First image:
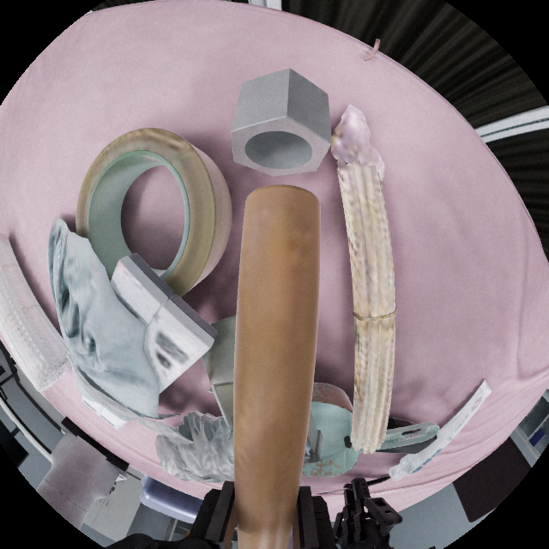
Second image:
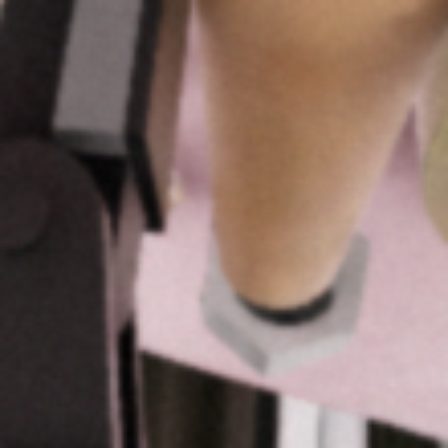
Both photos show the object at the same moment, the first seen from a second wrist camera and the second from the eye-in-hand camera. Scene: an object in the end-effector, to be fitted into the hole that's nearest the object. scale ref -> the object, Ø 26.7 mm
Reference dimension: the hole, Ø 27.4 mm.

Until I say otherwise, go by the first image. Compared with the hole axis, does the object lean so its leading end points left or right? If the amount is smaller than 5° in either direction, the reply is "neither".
neither
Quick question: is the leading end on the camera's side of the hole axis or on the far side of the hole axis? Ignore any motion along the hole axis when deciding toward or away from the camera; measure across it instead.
Camera's side
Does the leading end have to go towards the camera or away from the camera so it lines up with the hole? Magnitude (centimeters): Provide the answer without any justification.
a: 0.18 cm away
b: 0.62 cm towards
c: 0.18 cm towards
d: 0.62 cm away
a
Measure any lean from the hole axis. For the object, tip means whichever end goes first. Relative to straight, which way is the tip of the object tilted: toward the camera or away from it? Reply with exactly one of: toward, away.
away
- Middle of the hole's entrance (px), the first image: (278, 152)
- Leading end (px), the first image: (283, 201)
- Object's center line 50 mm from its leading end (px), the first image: (275, 344)
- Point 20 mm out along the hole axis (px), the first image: (275, 195)
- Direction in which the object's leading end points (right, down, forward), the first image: [0.05, -0.99, 0.13]
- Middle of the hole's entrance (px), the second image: (287, 270)
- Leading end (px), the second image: (279, 249)
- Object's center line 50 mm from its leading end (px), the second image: (290, 183)
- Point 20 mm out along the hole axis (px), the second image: (292, 246)
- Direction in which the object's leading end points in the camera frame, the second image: [-0.04, 0.39, 0.92]
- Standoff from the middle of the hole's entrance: 2.30 cm
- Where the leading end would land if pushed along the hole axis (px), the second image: (273, 276)
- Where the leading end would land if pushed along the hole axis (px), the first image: (286, 150)
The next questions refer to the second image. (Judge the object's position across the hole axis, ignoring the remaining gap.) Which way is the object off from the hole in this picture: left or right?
left
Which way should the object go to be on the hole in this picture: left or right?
right
